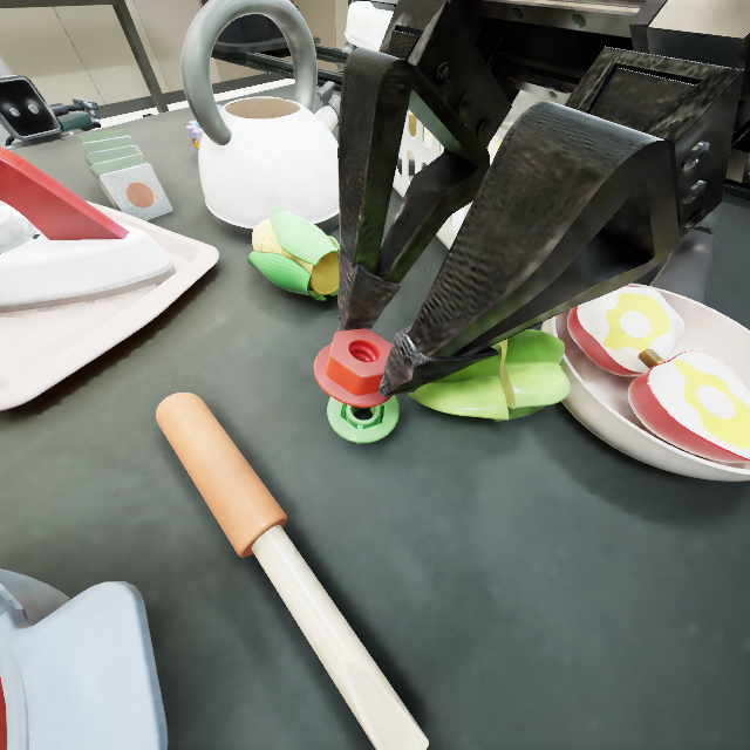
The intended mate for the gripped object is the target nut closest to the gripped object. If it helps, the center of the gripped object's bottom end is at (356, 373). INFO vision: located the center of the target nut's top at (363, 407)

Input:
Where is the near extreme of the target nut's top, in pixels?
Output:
(363, 442)

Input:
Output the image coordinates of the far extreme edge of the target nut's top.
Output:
(363, 377)

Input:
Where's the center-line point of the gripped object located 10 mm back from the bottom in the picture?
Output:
(362, 356)

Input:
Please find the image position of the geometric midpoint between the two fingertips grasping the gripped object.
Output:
(364, 362)

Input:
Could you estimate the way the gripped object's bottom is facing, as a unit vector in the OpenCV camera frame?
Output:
[-0.28, 0.66, 0.70]

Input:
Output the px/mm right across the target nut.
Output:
2.1

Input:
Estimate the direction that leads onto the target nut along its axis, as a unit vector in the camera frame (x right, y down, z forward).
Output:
[-0.05, 0.57, 0.82]

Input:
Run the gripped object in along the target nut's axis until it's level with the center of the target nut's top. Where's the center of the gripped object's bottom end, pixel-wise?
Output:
(356, 405)

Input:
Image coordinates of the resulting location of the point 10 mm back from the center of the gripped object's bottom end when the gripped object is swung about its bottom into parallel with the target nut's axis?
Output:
(356, 358)

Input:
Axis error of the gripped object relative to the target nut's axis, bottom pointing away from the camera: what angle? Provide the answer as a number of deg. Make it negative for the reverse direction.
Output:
-8

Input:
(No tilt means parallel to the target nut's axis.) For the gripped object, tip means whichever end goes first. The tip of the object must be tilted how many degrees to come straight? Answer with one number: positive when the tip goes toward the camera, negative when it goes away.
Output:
-8°

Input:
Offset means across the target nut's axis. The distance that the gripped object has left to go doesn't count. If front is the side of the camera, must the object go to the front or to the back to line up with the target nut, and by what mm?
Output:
To the front, 1.2 mm.

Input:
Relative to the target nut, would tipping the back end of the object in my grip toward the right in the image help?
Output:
No
